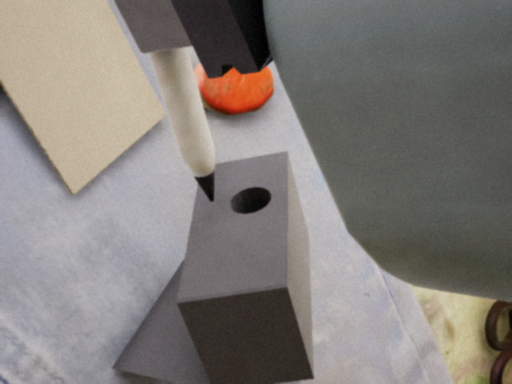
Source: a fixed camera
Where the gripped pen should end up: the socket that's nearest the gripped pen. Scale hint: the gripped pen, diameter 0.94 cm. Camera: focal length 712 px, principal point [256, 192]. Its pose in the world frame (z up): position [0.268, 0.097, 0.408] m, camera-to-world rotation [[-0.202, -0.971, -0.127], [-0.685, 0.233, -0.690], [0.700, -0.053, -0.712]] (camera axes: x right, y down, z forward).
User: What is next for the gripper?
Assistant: Swing the gripped pen's rear end 2 deg left and 3 deg away from the camera, pivoting on its leading end. Shift the gripped pen 0.0109 m right. Then slide it straight in.
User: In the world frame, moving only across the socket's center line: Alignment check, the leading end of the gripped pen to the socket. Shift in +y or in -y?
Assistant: -y
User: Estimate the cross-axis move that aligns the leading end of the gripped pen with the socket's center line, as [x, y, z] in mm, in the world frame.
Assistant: [1.3, -8.4, 6.7]
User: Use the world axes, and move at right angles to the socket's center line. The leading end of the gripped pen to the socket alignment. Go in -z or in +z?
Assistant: +z
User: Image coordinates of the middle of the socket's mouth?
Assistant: [250, 200]
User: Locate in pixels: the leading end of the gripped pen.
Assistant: [212, 202]
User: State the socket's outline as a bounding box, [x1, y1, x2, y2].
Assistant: [230, 187, 271, 213]
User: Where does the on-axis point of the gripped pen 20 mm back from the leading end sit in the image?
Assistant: [196, 146]
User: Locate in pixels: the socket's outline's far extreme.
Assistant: [246, 188]
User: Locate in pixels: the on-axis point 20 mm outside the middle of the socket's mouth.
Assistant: [233, 144]
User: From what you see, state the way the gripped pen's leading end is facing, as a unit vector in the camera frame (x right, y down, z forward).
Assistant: [0.19, 0.77, 0.61]
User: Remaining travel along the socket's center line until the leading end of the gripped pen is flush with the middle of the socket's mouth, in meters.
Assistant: 0.0039 m
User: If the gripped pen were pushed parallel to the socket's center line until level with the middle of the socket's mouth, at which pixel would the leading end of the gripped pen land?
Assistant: [216, 212]
